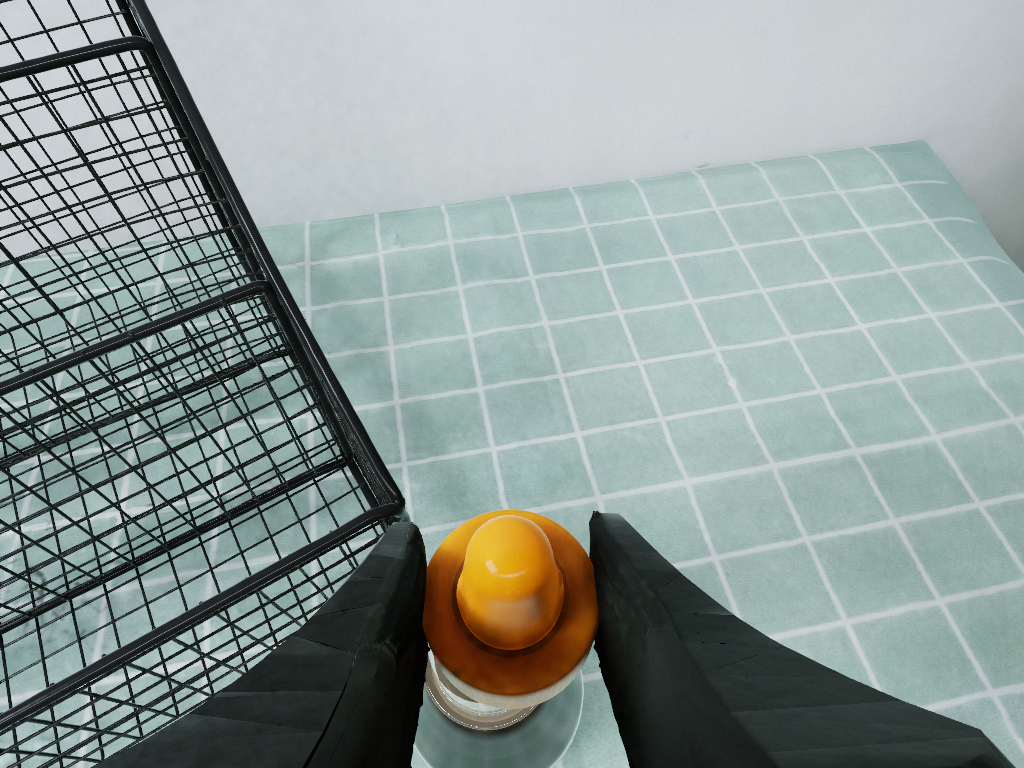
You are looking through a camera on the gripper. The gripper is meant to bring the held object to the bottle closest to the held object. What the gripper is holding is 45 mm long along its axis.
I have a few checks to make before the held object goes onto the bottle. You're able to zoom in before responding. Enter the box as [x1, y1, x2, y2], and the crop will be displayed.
[340, 440, 660, 760]
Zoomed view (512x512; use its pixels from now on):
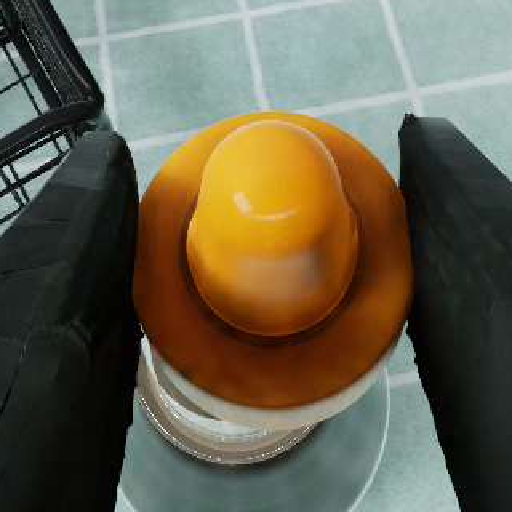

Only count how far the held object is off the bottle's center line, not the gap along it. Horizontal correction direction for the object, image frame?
left

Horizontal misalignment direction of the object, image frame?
right

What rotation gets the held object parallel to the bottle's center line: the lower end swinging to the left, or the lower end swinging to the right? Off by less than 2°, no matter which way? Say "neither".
neither

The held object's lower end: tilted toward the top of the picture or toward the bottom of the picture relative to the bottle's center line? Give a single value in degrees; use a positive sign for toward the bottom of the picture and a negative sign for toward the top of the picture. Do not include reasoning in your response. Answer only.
-3

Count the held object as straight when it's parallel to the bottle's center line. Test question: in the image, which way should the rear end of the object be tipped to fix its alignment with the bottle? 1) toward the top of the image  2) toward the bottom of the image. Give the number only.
1

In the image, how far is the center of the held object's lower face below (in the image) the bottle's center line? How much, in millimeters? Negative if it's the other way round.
0

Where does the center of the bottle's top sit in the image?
(236,337)

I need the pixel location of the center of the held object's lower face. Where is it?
(273,280)

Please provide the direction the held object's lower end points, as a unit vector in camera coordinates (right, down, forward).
[0.00, 0.51, 0.86]

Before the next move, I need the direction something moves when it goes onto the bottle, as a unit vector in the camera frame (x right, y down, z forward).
[0.00, 0.56, 0.83]

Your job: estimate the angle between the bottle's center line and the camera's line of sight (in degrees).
11

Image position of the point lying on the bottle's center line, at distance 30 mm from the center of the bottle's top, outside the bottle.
(229,288)

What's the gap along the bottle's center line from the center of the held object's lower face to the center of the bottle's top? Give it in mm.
Hard to tell when looking along the axis: about 24 to 41 mm. A look from the side would help.

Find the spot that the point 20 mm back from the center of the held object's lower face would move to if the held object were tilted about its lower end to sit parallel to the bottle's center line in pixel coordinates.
(274,232)

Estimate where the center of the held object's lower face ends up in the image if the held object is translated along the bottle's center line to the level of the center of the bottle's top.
(272,337)

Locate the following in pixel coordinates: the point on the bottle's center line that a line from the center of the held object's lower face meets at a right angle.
(227,280)

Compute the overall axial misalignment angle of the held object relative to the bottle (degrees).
3
